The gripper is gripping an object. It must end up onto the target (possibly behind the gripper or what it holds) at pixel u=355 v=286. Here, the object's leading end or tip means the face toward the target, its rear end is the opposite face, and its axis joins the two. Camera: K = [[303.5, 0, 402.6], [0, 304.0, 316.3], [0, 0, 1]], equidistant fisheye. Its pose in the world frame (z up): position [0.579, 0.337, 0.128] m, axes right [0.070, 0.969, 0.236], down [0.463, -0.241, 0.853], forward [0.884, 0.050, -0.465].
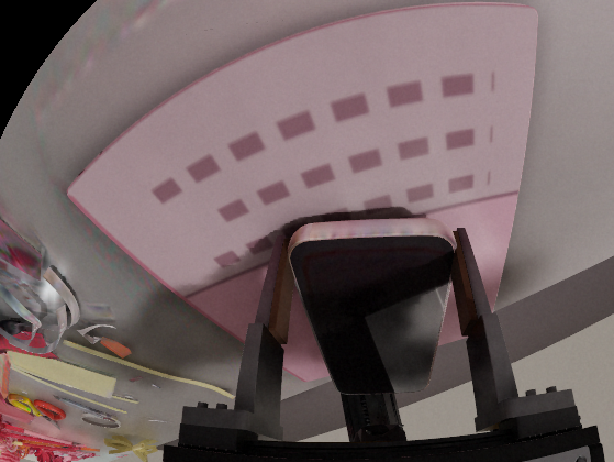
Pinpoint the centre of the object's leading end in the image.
[377, 325]
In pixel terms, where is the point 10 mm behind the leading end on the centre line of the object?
[377, 339]
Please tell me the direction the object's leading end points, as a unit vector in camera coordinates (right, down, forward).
[-0.07, -0.80, 0.60]
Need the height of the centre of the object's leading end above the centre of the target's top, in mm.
25 mm
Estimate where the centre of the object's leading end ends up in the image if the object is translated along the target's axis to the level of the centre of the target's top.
[370, 293]
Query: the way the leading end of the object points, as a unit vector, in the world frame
[0.16, 0.16, -0.98]
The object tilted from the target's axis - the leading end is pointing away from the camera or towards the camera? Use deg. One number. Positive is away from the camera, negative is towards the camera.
9
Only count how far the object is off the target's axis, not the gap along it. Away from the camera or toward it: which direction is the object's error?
Away from the camera.
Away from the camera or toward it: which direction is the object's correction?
Toward the camera.
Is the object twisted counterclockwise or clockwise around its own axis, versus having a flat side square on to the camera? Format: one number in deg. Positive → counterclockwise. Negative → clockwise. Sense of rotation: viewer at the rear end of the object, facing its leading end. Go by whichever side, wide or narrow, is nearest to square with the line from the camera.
2
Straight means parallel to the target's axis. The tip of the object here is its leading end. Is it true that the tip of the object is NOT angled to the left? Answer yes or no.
yes
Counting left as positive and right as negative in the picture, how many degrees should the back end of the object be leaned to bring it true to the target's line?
-10°
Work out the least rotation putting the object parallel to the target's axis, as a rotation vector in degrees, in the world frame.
[-9, 9, 0]
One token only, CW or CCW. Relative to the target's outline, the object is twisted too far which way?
CW
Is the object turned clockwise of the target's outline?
Yes.
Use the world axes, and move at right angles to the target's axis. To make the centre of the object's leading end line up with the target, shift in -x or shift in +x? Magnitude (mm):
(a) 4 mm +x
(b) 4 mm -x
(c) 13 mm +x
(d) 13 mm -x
d
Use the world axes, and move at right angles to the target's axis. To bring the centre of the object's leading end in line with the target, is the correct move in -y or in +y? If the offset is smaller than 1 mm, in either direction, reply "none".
-y
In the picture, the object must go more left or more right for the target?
More left
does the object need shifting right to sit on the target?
no
